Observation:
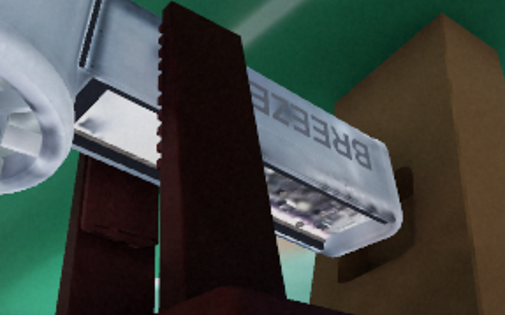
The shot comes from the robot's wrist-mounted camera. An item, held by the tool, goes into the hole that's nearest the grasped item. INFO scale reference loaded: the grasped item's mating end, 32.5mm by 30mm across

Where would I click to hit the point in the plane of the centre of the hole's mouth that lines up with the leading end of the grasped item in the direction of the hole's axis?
(379, 214)
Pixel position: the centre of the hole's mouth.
(374, 223)
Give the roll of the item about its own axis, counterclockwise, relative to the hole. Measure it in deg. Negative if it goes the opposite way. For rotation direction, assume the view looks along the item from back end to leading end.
-1.1
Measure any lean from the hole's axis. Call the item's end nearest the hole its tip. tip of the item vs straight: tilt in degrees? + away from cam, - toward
+17.5°
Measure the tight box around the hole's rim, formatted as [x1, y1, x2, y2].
[336, 159, 415, 288]
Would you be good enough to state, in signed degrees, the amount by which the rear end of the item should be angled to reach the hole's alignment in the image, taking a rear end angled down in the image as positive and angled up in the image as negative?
-5.3°
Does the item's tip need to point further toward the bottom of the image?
Yes
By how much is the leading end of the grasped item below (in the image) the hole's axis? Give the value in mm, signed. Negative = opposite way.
-3.1
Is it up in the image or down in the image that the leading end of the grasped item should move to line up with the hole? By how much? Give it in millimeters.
3.1 mm down
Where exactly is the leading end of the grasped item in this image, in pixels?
(355, 199)
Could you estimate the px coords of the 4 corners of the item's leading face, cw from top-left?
(315, 174), (385, 136), (408, 231), (325, 262)
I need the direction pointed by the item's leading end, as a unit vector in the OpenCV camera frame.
[0.83, 0.42, 0.37]
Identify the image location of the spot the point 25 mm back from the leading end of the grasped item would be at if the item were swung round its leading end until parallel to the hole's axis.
(291, 156)
